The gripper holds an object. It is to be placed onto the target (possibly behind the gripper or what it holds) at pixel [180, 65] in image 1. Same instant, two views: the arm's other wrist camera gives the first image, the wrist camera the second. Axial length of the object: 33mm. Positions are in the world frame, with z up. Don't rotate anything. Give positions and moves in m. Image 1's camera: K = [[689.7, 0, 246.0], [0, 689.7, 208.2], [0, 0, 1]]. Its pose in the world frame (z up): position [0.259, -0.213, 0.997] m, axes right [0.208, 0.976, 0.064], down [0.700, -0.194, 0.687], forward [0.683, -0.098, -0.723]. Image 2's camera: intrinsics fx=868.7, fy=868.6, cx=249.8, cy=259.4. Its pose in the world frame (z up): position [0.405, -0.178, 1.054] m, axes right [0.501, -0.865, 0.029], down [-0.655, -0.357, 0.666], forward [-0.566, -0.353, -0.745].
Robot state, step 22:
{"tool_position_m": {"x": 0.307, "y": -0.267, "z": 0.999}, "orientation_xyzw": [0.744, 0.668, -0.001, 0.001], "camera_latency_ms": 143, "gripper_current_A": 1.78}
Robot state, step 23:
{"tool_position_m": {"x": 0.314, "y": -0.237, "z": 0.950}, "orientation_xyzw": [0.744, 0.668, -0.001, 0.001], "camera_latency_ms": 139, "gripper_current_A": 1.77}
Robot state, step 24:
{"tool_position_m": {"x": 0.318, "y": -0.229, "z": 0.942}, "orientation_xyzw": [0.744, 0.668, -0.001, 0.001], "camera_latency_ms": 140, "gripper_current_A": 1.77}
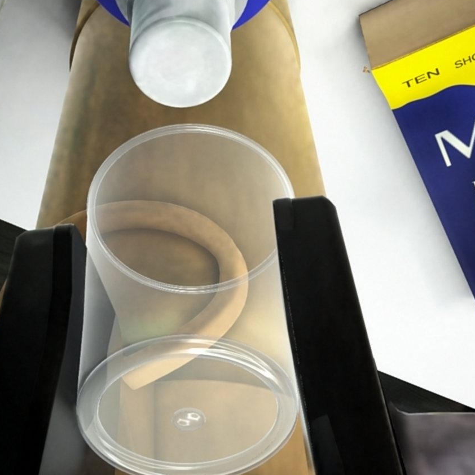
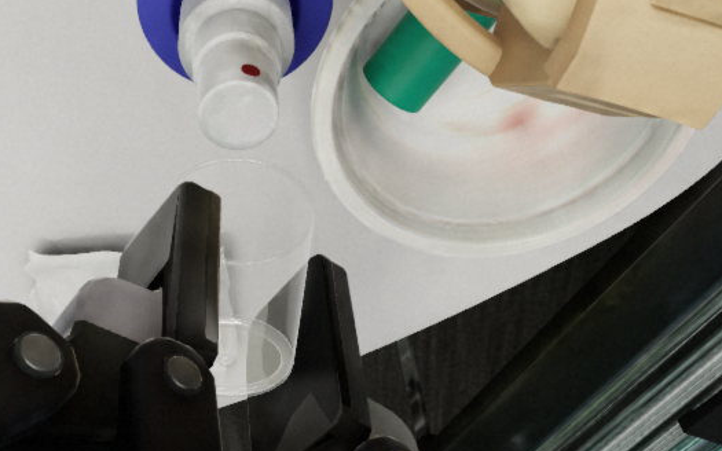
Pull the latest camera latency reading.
140 ms

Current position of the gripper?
{"x": 0.318, "y": -0.229, "z": 0.942}

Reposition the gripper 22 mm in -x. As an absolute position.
{"x": 0.296, "y": -0.229, "z": 0.942}

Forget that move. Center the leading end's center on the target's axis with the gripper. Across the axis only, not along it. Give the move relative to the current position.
{"x": -0.002, "y": -0.001, "z": 0.000}
